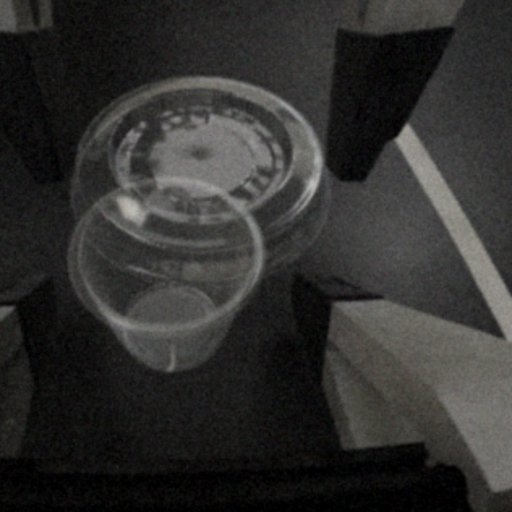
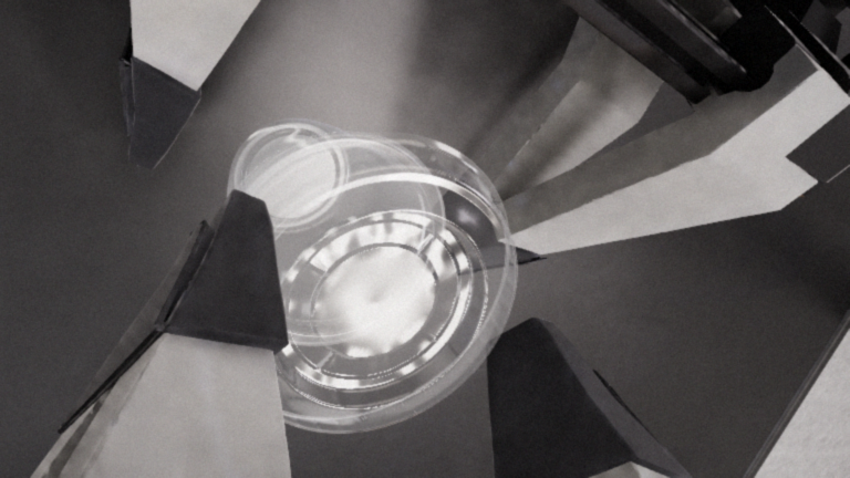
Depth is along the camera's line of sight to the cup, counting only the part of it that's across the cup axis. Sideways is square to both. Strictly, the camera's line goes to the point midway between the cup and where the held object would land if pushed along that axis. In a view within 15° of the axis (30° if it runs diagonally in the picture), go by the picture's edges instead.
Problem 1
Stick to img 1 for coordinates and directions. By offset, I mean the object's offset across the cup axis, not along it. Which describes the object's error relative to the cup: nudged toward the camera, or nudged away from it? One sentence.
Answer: It's nudged toward the camera.
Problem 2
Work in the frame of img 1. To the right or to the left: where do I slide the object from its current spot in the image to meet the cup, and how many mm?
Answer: To the left, 7.5 mm
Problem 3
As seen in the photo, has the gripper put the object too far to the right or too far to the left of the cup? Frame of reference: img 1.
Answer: It has put it too far to the right.
